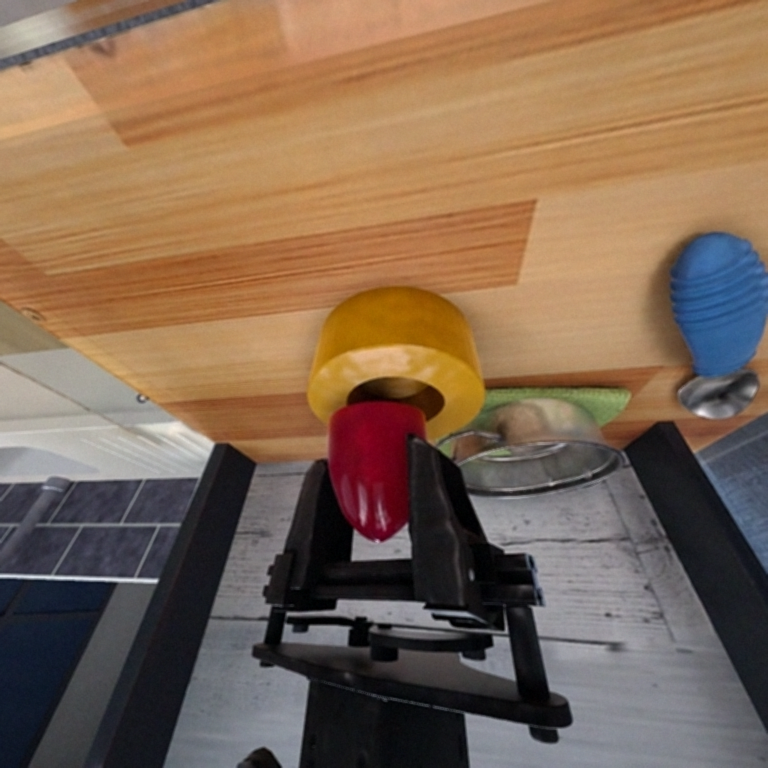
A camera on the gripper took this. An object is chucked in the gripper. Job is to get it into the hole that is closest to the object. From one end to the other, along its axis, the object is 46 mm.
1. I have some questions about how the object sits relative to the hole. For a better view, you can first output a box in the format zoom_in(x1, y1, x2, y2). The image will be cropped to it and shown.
zoom_in(250, 330, 530, 610)
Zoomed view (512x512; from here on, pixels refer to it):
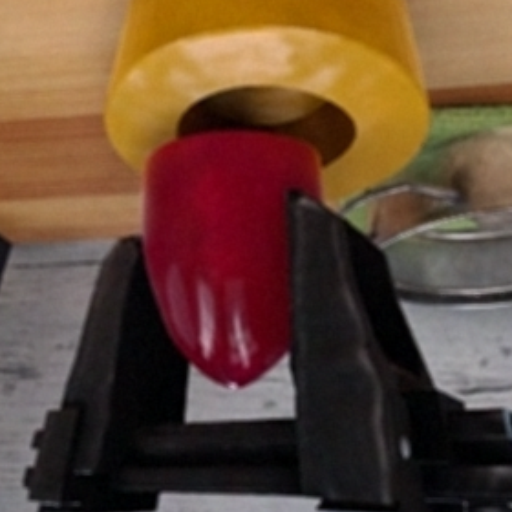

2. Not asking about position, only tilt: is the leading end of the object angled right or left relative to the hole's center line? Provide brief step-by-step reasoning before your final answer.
Leading end at (231, 168)
30 mm back along its center line: (237, 301)
If it were straight, that would be at (225, 297)
The difference has a component of 12.2 px right
At about 4.82 px/mm, that's 12.2 / 4.82 = 2.5 mm
Its tail end leans asin(2.5 / 30) = 5° that way, so its leading end points left
So: Left

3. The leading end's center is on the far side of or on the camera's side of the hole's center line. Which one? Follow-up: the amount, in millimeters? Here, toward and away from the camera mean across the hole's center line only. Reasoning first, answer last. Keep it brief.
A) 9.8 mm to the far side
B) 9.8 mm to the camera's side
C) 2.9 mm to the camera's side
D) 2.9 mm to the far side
Leading end at (231, 168), hole at (265, 140)
Gap along the axis ≈ 6.1 mm
Pushed straight in, it lands at (232, 146)
Its miss has a component of 6.4 px away from the camera
Scale that way ≈ 2.17 px/mm
Offset = 6.4 / 2.17 = 2.9 mm
So: D

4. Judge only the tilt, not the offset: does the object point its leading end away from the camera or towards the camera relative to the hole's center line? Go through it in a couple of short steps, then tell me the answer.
Leading end at (231, 168)
30 mm back along its center line: (237, 301)
If it were straight, that would be at (225, 297)
The difference has a component of 5.3 px away from the camera
At about 1.37 px/mm, that's 5.3 / 1.37 = 3.9 mm
Its tail end leans asin(3.9 / 30) = 7° that way, so its leading end points towards the camera
So: Towards

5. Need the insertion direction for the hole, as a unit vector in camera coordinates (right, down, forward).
[0.03, -0.80, 0.60]

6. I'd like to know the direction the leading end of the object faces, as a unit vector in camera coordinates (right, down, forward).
[-0.06, -0.87, 0.49]
